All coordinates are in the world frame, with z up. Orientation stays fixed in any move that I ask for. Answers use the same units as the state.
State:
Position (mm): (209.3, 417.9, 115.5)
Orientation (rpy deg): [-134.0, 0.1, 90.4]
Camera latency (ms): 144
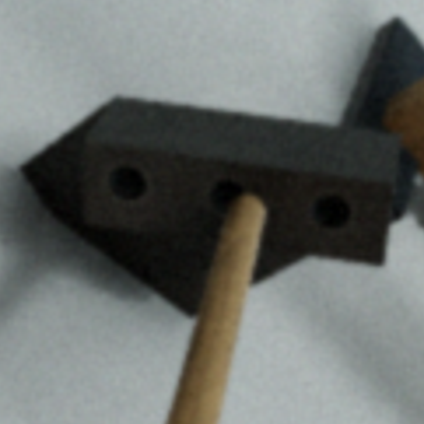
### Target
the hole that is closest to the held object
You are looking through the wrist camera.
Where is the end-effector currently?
(209.3, 417.9, 115.5)
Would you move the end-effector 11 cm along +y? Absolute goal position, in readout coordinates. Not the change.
(209.3, 527.9, 115.5)
